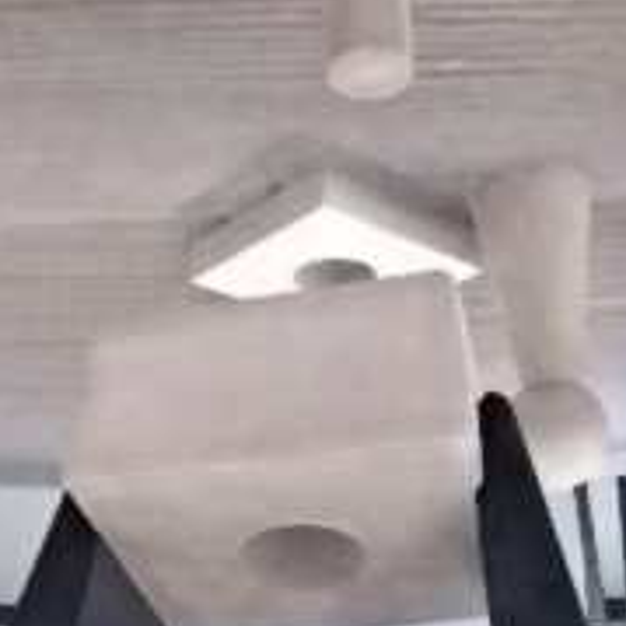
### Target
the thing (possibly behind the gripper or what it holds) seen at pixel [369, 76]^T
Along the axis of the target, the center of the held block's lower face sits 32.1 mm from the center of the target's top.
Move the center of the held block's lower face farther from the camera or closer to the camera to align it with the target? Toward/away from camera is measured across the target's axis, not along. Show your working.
Leading end at (305, 402), target at (369, 76)
Gap along the axis ≈ 32.1 mm
Pushed straight on, it lands at (303, 92)
Its miss has a component of 14.7 px farther from the camera
Scale that way ≈ 5.87 px/mm
Offset = 14.7 / 5.87 = 2.5 mm
So: closer
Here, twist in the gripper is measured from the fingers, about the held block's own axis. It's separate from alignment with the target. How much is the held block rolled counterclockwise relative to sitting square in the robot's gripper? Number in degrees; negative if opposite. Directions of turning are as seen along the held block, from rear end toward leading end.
0
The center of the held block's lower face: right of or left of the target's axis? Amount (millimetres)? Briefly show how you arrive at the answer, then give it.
Leading end at (305, 402), target at (369, 76)
Gap along the axis ≈ 32.1 mm
Pushed straight on, it lands at (303, 92)
Its miss has a component of 66.5 px left
Scale that way ≈ 10.21 px/mm
Offset = 66.5 / 10.21 = 6.5 mm
So: 6.5 mm left
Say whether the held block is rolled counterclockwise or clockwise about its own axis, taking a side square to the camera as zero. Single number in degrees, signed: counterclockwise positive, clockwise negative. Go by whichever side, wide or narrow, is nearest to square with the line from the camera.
14
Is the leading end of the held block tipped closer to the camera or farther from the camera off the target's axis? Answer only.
farther
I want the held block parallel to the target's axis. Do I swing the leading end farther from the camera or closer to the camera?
closer
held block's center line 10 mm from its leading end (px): (303, 499)
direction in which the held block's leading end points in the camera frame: [0.07, -0.64, 0.76]
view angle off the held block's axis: 53 deg
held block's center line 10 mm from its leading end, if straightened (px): (305, 514)
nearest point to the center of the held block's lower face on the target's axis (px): (382, 390)
